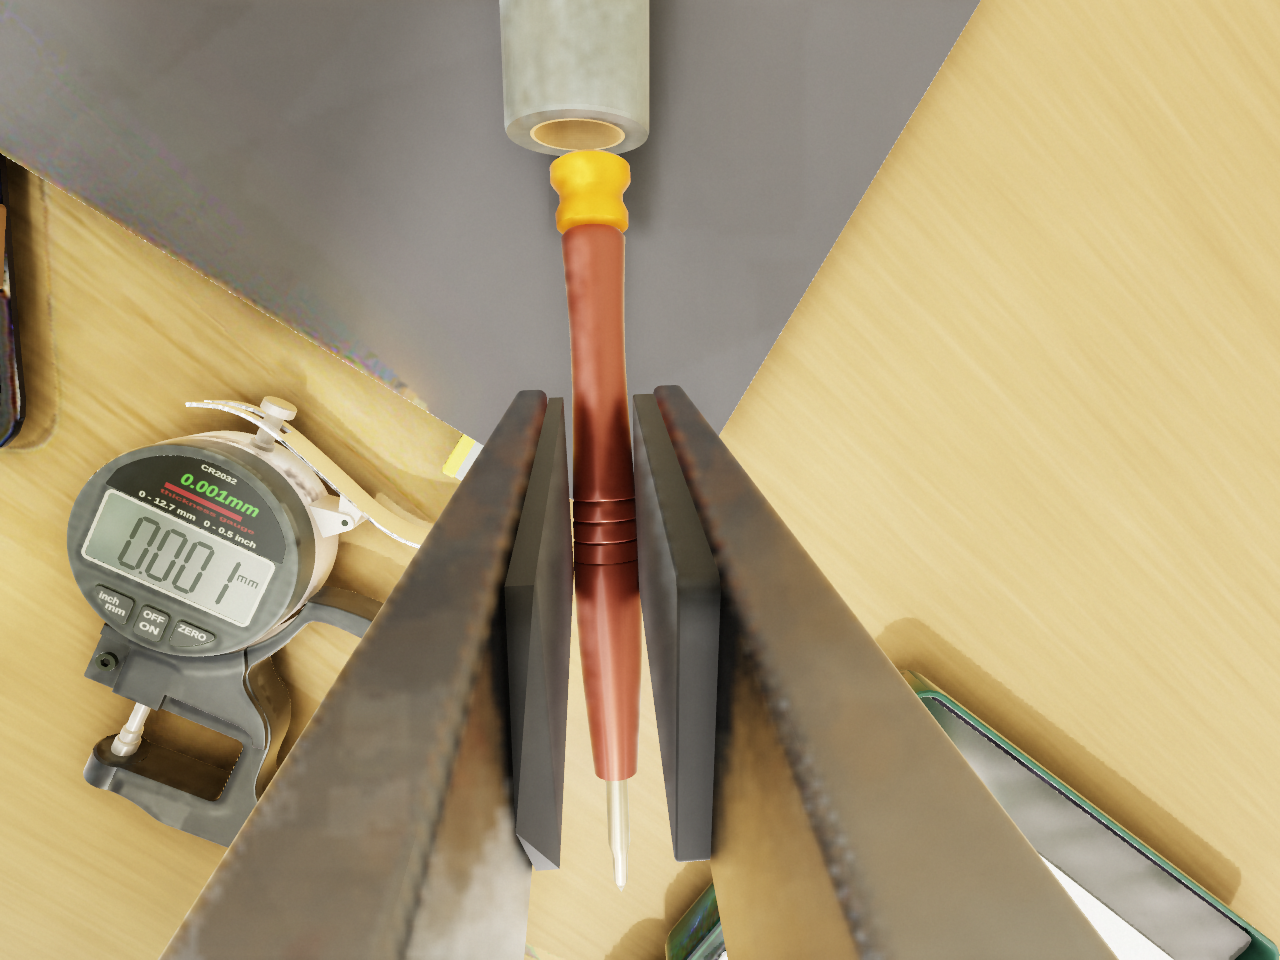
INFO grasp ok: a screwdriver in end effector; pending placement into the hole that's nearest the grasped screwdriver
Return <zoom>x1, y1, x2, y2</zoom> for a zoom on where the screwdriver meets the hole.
<zoom>240, 0, 750, 510</zoom>
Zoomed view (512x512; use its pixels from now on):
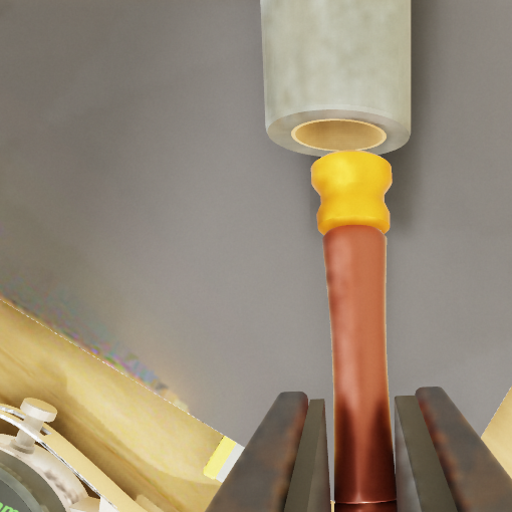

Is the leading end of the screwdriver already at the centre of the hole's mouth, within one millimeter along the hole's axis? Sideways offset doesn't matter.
no
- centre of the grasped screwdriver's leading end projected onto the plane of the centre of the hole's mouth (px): x=350, y=117
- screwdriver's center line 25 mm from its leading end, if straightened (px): x=354, y=343
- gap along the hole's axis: 6.4 mm

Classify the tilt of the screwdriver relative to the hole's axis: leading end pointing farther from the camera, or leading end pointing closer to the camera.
farther

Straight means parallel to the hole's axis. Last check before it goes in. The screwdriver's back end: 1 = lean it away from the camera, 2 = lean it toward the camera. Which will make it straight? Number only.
1

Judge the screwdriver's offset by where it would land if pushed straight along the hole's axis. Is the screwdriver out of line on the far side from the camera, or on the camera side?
On the camera side, 8.1 mm.

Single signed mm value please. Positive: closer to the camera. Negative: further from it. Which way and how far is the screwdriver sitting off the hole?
8.1

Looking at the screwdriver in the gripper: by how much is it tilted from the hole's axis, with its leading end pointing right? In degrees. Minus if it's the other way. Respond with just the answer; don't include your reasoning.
-1

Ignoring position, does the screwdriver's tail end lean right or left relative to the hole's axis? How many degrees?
1° right
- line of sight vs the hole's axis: 73°
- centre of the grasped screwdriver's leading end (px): x=351, y=165
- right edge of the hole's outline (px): x=382, y=137
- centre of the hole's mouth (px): x=339, y=136
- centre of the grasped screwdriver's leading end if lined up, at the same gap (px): x=340, y=180
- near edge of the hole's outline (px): x=338, y=120
